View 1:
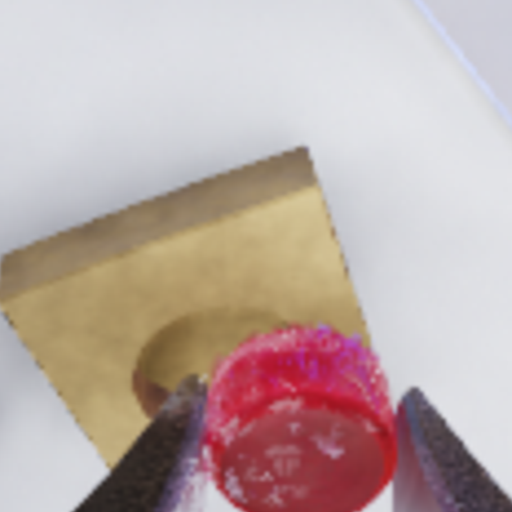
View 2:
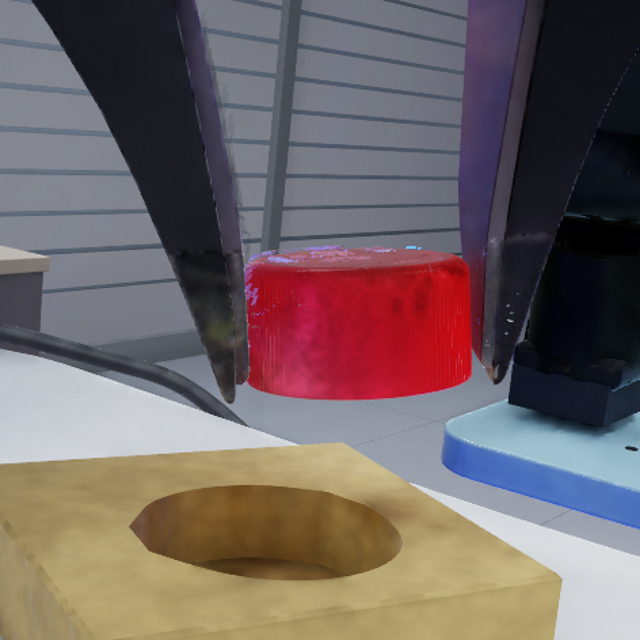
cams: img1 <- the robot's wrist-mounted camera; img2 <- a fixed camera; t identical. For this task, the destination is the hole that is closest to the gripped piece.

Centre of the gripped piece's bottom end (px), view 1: (296, 391)
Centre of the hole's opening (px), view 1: (222, 376)
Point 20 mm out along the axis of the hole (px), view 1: (232, 452)
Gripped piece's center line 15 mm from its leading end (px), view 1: (298, 451)
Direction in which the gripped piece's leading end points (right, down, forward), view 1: [-0.02, -0.69, 0.72]
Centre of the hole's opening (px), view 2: (270, 527)
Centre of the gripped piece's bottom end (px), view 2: (355, 383)
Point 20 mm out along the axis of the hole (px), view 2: (283, 381)
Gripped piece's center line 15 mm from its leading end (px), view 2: (352, 278)
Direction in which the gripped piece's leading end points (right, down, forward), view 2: [0.01, 0.99, 0.17]
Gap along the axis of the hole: 17 mm
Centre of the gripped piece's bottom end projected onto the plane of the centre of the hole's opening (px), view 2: (342, 500)
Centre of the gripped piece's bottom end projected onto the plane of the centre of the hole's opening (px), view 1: (283, 326)

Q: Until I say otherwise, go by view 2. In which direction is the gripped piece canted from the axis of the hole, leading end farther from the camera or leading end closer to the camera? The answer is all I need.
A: Closer

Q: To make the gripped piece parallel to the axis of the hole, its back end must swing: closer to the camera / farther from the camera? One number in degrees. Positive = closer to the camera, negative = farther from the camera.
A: 2

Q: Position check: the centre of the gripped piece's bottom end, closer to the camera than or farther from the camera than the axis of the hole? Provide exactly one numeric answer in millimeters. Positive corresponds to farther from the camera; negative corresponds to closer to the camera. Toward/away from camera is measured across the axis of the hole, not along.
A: 14

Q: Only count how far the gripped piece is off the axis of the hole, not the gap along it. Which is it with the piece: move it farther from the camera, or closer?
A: Move it closer to the camera, 14 mm.

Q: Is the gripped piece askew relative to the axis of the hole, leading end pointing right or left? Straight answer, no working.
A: Right

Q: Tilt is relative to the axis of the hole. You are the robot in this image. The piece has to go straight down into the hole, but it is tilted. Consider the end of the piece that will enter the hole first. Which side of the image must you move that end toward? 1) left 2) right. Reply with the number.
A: 1

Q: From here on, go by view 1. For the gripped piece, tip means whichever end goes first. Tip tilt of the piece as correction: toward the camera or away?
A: As correction, the tip should be tilted 4° toward the camera.

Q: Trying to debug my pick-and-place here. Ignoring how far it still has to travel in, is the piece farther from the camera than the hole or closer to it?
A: Closer
